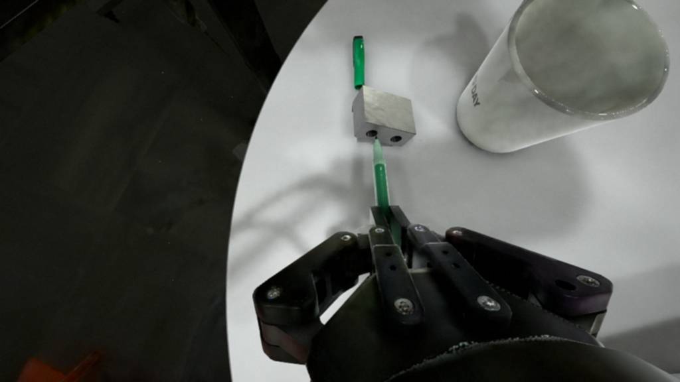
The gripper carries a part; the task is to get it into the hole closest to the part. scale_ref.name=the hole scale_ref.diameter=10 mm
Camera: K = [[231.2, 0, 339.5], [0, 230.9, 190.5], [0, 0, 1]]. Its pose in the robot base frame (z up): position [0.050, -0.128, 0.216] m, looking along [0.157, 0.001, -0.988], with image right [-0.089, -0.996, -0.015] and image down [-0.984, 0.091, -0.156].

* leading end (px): (376, 135)
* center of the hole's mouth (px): (371, 133)
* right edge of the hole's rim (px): (377, 132)
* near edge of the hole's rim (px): (371, 130)
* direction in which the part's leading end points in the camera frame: [-0.03, -0.93, 0.36]
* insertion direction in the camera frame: [-0.02, -0.93, 0.36]
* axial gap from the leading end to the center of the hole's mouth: 0.1 mm
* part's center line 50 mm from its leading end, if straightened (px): (380, 189)
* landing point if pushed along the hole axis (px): (376, 135)
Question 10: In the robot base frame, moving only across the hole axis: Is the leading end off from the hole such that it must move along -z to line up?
no
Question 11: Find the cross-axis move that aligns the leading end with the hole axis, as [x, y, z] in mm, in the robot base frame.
[0.7, 3.9, 2.2]
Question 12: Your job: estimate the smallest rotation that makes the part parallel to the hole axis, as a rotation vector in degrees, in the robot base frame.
[0, 0, 0]
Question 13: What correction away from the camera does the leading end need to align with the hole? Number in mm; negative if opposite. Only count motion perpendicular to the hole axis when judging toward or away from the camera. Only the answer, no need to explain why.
-2.8
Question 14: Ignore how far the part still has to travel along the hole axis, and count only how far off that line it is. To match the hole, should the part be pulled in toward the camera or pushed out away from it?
Pulled in
